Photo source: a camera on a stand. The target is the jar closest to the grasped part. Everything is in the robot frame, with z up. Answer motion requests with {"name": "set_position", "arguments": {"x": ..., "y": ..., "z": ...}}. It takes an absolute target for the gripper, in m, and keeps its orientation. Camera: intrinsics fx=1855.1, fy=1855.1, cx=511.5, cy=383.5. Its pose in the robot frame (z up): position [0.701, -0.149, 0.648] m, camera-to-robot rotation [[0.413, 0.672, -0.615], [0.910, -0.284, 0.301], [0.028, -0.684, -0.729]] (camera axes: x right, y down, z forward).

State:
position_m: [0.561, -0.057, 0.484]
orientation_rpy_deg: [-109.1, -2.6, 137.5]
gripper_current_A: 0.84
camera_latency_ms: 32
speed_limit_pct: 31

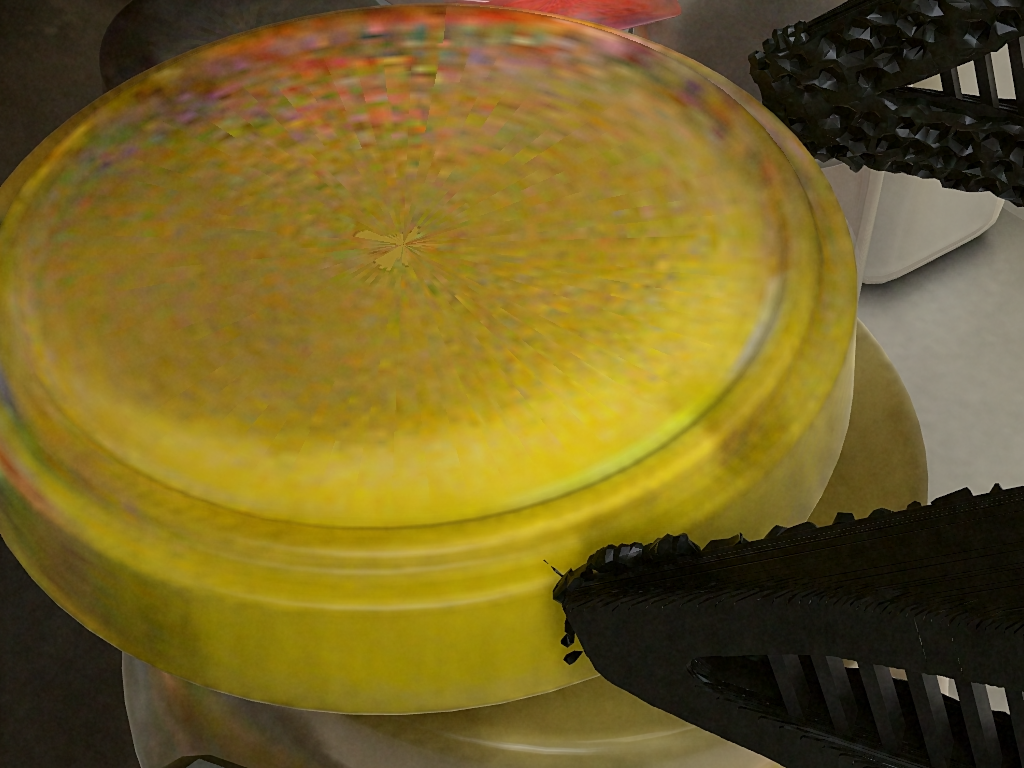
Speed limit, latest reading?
31%
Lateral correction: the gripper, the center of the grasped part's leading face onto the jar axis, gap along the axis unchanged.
{"name": "set_position", "arguments": {"x": 0.569, "y": -0.041, "z": 0.484}}
